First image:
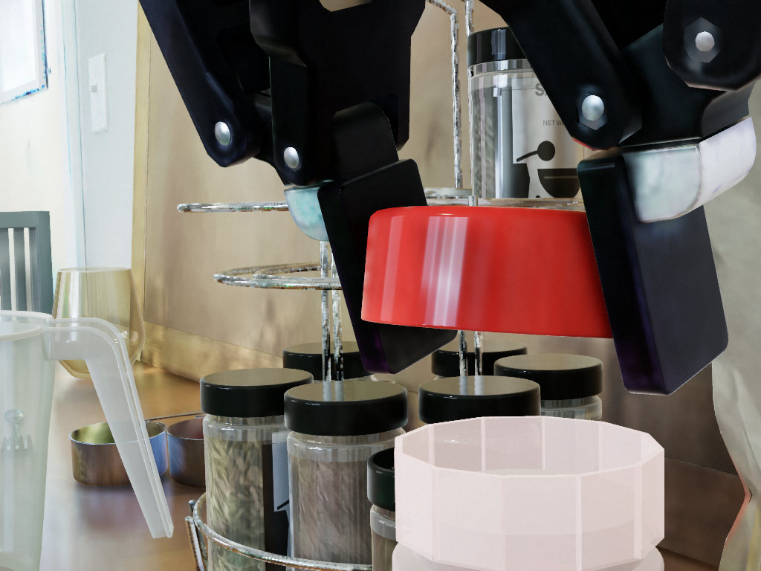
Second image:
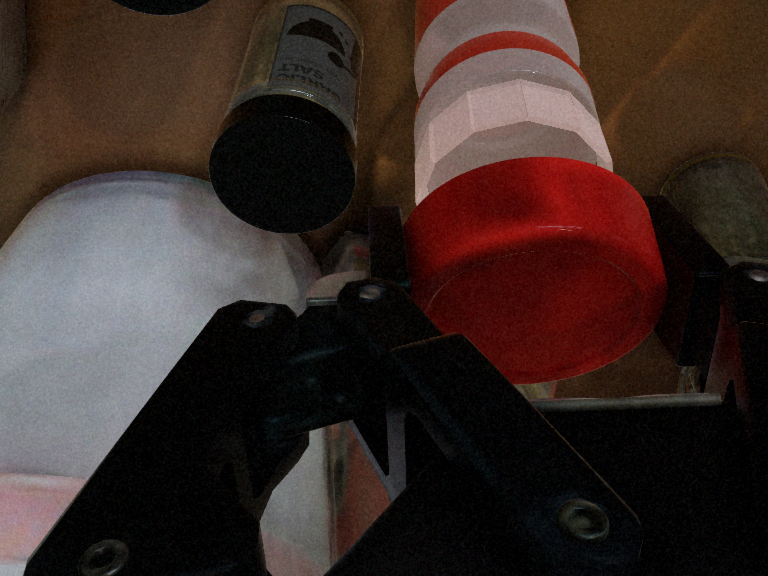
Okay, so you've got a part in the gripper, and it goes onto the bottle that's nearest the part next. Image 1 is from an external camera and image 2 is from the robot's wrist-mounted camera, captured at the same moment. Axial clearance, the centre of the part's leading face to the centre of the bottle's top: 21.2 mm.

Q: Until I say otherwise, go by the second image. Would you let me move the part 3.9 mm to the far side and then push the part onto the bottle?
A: Not yet. Tilt the part's back end 7° to the near side, pivoting on its leading end. Then make that move, and slide it straight on.
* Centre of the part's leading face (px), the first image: (516, 329)
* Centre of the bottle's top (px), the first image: (525, 443)
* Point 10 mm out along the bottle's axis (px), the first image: (524, 388)
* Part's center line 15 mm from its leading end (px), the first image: (521, 243)
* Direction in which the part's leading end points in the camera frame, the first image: [-0.06, 1.00, 0.00]
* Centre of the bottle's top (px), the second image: (515, 201)
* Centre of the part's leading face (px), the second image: (521, 248)
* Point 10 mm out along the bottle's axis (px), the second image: (519, 228)
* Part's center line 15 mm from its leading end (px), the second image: (529, 303)
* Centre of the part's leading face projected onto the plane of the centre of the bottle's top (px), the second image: (511, 189)
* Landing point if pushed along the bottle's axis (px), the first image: (517, 447)
